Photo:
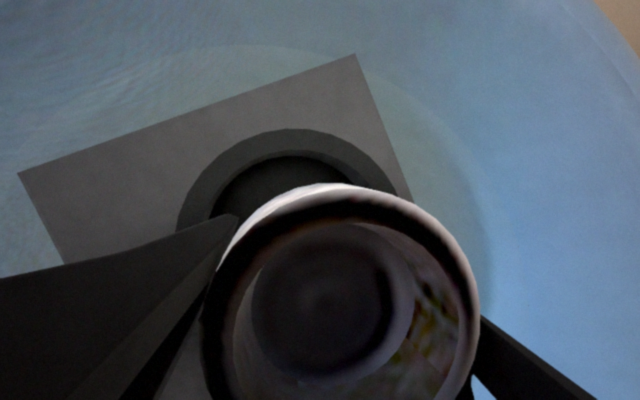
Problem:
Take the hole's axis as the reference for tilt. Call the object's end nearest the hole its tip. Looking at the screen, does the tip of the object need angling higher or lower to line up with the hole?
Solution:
Lower
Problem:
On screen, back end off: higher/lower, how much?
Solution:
Lower, 3°
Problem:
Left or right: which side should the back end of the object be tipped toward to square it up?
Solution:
Right
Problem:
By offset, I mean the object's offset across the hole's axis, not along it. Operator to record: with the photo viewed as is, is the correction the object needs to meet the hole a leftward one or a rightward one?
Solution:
Leftward
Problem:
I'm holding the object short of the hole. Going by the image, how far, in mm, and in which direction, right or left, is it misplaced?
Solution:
5.6 mm, right
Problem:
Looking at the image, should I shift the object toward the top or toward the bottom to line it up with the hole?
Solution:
Shift it toward the top of the image.
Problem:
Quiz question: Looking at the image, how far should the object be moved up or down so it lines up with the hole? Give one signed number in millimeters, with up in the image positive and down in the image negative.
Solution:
+9.9 mm
